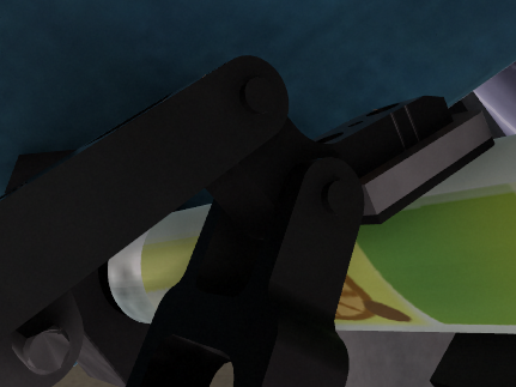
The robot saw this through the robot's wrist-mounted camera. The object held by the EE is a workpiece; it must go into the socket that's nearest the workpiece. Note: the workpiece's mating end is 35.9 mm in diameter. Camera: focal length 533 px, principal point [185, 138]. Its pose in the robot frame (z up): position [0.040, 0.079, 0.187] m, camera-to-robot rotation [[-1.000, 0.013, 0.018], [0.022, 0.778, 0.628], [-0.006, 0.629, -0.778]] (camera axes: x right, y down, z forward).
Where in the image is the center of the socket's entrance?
[139, 268]
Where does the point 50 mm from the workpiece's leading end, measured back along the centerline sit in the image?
[248, 260]
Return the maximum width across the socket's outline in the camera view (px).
96 px
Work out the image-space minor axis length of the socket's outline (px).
78 px
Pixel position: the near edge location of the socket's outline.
[97, 268]
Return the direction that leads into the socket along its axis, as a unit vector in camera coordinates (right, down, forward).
[-0.60, 0.19, 0.78]
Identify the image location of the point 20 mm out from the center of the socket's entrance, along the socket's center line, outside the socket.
[168, 268]
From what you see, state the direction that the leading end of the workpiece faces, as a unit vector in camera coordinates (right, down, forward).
[-0.64, 0.24, 0.73]
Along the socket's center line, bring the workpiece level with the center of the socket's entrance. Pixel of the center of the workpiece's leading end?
[122, 270]
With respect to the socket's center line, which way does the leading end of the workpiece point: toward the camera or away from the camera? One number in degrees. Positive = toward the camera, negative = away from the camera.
+3
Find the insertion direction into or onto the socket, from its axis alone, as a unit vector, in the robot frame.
[0.61, 0.63, -0.48]
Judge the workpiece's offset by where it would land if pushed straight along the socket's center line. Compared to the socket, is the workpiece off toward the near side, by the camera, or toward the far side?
Toward the near side, 7.8 mm.
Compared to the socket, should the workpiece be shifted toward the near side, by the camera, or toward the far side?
Toward the far side, 7.8 mm.
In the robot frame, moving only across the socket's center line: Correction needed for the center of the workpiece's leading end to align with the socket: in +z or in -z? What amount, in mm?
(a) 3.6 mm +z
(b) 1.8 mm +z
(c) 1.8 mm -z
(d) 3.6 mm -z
d
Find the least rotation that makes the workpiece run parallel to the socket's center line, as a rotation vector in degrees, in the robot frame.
[-3, 4, 1]
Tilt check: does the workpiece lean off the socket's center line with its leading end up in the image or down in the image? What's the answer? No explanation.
Down
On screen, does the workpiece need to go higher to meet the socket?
Yes
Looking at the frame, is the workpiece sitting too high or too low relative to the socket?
Too low
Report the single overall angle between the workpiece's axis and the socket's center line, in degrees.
5°
